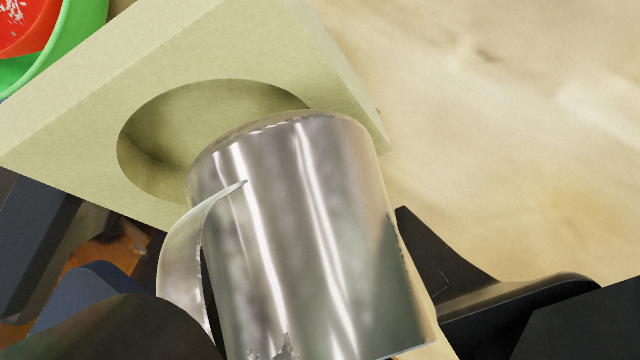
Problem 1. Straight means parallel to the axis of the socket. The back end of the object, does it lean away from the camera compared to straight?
Yes
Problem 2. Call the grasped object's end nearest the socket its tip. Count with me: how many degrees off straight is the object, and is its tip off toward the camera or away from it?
8.6 degrees, toward the camera.
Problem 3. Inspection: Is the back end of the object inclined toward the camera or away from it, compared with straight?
The back end is inclined 8.6° away from the camera.
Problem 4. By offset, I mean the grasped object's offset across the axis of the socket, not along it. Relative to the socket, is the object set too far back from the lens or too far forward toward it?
Too far back from the lens, 1.9 mm.
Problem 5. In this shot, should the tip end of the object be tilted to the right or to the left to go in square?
It should be tilted to the right.
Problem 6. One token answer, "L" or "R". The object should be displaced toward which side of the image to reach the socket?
L
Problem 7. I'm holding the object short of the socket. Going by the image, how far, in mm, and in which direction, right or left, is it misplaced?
21.0 mm, right
